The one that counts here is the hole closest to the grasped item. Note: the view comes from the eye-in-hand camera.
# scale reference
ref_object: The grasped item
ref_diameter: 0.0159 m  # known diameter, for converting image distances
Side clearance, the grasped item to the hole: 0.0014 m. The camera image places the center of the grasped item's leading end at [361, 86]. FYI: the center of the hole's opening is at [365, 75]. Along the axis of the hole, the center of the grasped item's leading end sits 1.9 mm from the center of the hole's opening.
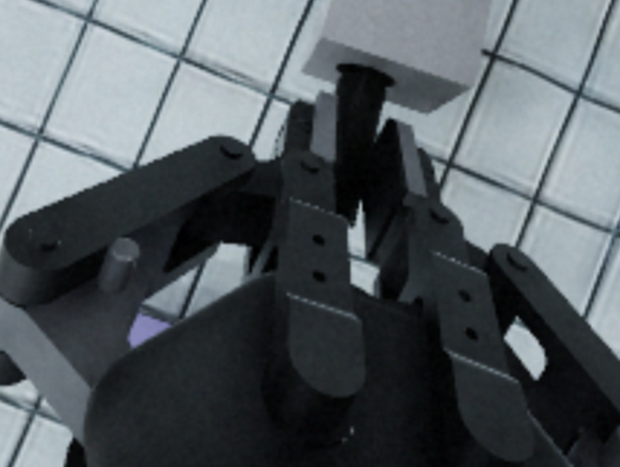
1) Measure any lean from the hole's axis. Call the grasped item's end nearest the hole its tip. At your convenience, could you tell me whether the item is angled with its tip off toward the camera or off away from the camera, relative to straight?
Away

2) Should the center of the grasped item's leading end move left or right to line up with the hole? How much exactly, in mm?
0 mm

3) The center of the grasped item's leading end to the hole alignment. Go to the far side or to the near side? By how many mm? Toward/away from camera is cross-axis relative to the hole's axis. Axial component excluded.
Can't tell exactly from this view: probably between 10 mm to the near side and 4 mm to the far side. A closer look or another angle would help.

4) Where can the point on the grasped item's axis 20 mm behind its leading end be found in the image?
[346, 146]

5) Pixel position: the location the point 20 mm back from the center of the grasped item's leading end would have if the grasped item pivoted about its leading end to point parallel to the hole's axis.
[344, 149]

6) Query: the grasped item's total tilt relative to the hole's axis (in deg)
12°
